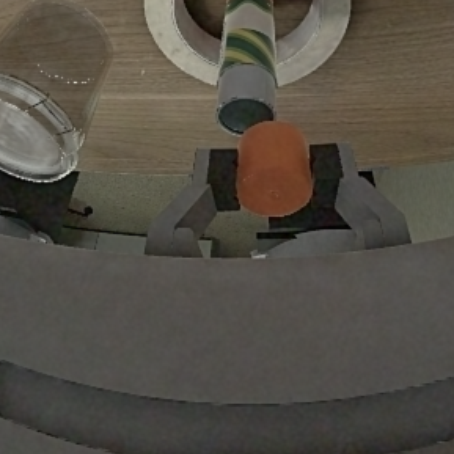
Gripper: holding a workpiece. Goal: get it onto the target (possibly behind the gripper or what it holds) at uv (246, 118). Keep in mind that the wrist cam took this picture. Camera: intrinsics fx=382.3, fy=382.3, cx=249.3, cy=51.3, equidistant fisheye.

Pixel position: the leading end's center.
(272, 147)

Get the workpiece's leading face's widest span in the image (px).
69 px

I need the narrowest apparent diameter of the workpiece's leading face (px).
51 px

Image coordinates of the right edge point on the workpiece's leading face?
(306, 147)

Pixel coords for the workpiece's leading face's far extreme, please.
(271, 172)

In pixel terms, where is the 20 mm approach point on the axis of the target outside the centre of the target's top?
(244, 159)

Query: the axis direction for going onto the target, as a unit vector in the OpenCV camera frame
[0.02, -0.62, 0.78]

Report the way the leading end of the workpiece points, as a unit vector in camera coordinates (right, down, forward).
[0.02, -0.45, 0.89]

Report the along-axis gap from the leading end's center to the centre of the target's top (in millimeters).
11 mm

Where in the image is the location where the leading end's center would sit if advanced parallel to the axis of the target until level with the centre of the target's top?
(271, 125)

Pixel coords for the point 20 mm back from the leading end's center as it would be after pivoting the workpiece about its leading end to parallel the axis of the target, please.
(273, 192)

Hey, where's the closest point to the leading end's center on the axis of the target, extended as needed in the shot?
(245, 140)

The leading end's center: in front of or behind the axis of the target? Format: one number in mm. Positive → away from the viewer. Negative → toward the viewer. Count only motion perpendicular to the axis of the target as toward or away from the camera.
5

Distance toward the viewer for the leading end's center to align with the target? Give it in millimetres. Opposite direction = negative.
5

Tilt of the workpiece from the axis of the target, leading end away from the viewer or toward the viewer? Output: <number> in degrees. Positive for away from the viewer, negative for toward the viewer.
11.5

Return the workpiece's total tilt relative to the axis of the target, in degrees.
11.5°
